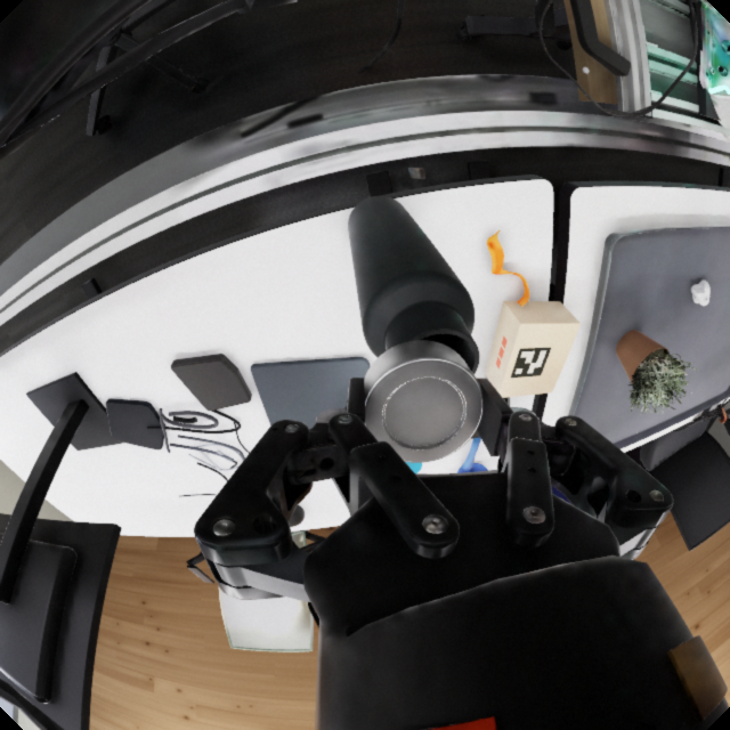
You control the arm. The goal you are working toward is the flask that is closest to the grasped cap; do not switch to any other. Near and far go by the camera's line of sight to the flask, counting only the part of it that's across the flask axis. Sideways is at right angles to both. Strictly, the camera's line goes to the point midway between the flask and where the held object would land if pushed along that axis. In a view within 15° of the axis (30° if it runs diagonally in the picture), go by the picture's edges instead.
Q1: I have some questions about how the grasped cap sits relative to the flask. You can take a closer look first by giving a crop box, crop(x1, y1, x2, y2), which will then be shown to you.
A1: crop(270, 280, 540, 550)
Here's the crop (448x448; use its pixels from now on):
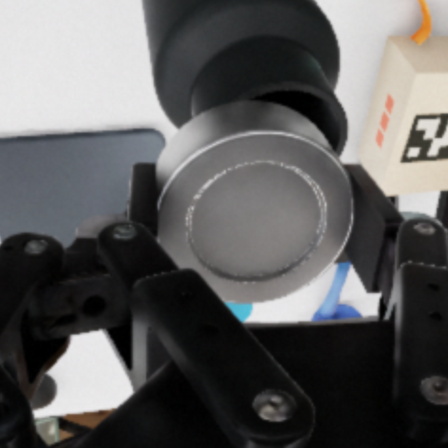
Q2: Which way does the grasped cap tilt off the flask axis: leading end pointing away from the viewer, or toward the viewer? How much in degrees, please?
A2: Away, 16°
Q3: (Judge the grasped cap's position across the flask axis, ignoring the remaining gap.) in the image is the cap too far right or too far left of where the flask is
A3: too far left
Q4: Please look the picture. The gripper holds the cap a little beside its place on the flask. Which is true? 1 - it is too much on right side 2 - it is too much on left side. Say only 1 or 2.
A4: 2
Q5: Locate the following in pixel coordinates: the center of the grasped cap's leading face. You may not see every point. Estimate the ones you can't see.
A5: (245, 187)
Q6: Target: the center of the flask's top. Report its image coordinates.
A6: (276, 145)
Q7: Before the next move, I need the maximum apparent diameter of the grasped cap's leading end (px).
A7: 185 px
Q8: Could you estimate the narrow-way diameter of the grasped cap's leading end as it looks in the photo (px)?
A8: 161 px
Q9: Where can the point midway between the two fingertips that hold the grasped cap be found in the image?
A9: (245, 185)
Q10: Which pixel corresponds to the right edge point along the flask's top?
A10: (348, 121)
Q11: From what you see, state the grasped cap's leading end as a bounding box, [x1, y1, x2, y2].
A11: [152, 100, 335, 263]
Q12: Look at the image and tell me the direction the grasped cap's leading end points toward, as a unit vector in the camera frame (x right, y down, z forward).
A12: [-0.01, -0.40, 0.92]
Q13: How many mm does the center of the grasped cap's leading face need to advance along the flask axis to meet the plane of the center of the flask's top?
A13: 13.4 mm
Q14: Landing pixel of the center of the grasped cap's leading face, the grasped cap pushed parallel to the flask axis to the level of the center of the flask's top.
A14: (237, 158)
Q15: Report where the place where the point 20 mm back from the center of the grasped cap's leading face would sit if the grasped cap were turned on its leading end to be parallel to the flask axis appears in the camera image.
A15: (259, 237)
